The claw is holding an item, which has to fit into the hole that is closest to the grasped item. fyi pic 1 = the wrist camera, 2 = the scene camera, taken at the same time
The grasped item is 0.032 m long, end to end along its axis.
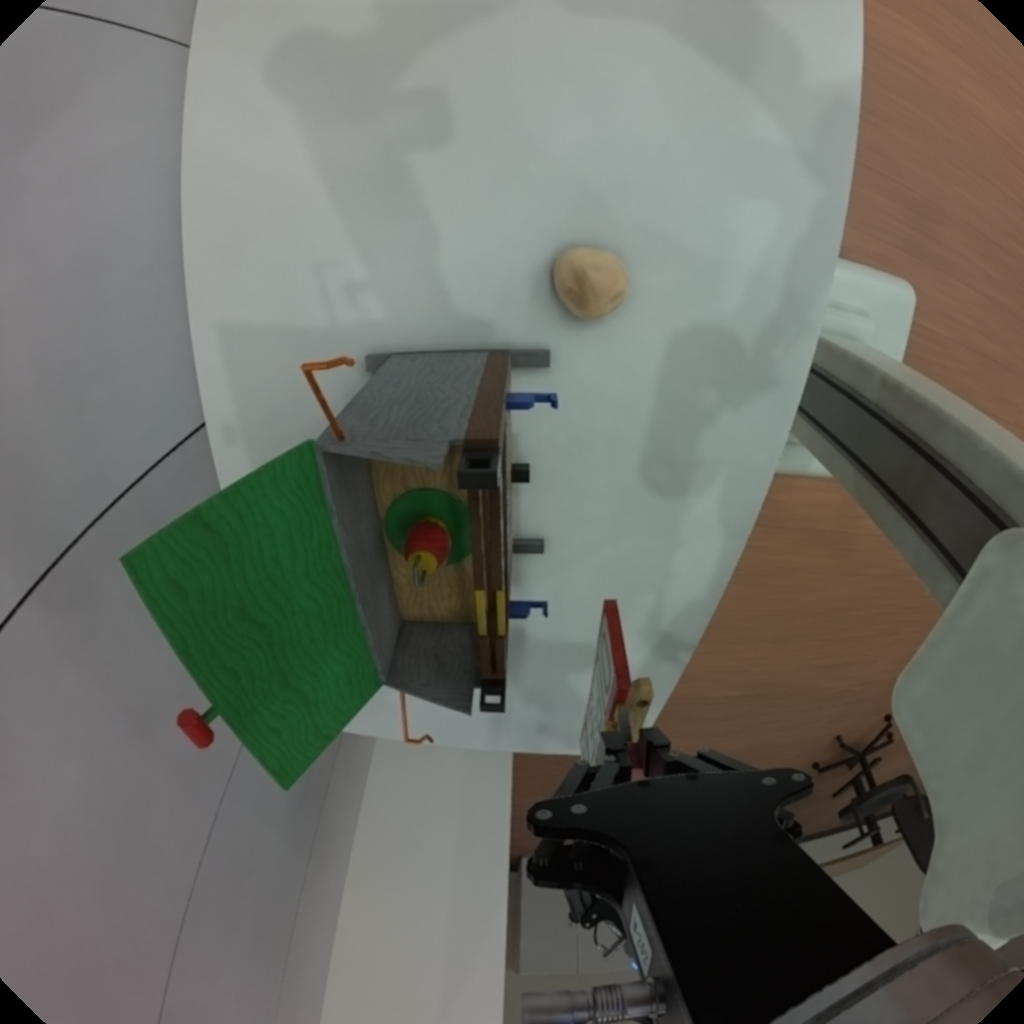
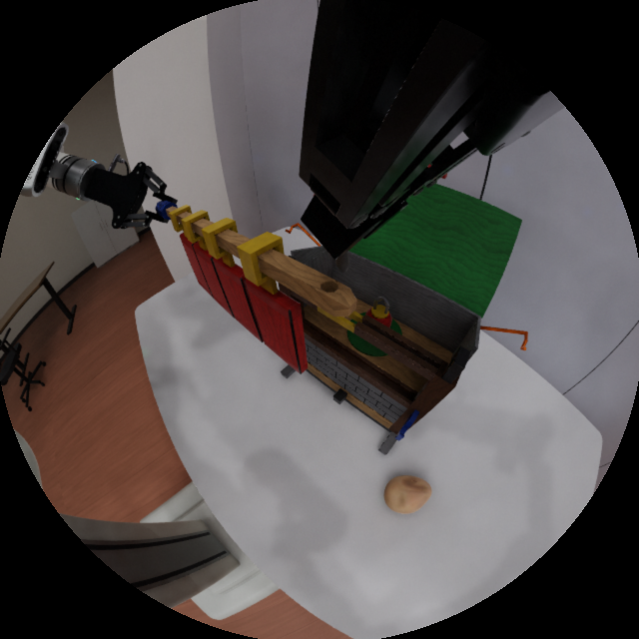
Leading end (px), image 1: [621, 707]
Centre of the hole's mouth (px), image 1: [642, 703]
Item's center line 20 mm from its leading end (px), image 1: [627, 749]
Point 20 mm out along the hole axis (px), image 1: [648, 741]
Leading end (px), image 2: [343, 271]
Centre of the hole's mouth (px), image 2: [329, 286]
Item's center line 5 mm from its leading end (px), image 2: [342, 260]
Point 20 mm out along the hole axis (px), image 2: [329, 237]
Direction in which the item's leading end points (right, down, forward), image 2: [0.17, 0.71, 0.69]
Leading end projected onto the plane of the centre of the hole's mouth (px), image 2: [343, 274]
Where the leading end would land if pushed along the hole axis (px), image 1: [621, 705]
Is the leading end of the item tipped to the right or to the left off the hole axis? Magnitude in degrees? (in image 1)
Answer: 0°
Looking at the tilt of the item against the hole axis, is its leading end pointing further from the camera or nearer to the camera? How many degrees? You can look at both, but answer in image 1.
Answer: Nearer, 9°
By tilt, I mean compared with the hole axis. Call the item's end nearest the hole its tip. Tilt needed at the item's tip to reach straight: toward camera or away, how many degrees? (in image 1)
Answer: Away, 9°
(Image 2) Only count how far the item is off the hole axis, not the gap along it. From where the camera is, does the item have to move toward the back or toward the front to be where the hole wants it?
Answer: front
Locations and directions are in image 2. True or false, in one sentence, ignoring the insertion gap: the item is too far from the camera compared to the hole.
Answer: True, it is too far from the camera.
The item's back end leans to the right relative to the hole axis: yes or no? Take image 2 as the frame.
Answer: No
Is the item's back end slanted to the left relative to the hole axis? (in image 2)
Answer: Yes
